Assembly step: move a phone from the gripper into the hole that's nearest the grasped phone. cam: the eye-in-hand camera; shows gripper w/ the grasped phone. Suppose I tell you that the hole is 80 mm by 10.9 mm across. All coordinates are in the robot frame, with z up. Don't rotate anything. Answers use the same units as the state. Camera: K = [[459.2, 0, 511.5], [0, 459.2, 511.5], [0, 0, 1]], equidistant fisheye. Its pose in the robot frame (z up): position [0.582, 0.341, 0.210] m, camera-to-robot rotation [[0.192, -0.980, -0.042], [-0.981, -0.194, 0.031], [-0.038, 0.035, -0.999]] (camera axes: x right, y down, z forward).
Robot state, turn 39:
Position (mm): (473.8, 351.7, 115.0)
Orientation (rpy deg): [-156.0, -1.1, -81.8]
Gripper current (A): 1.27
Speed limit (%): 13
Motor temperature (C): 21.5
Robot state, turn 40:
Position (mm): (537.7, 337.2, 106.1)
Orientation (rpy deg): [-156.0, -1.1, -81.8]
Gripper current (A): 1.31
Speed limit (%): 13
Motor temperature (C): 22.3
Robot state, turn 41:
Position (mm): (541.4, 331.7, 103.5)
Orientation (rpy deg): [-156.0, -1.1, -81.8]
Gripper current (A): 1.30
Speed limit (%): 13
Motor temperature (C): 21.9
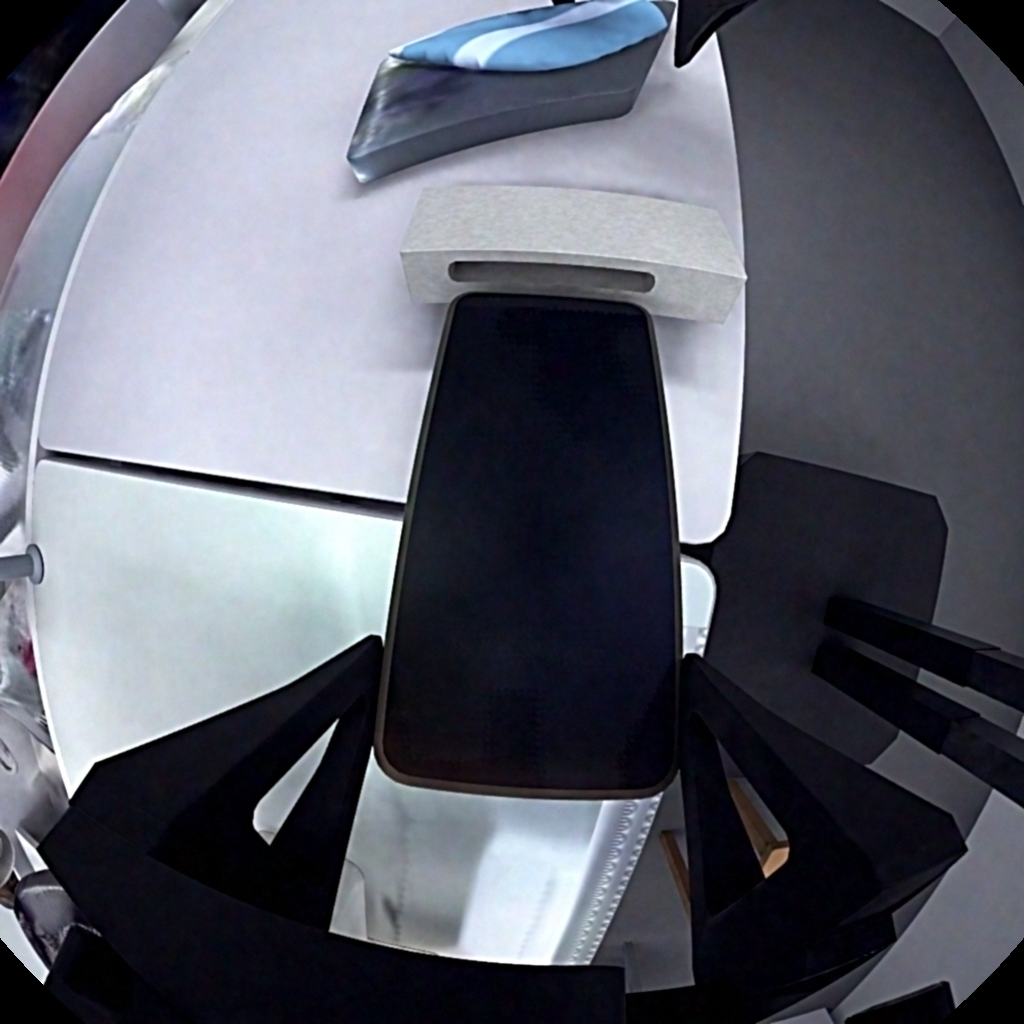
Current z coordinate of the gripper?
103.5
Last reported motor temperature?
21.9 C
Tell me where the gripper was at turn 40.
(537.7, 337.2, 106.1)
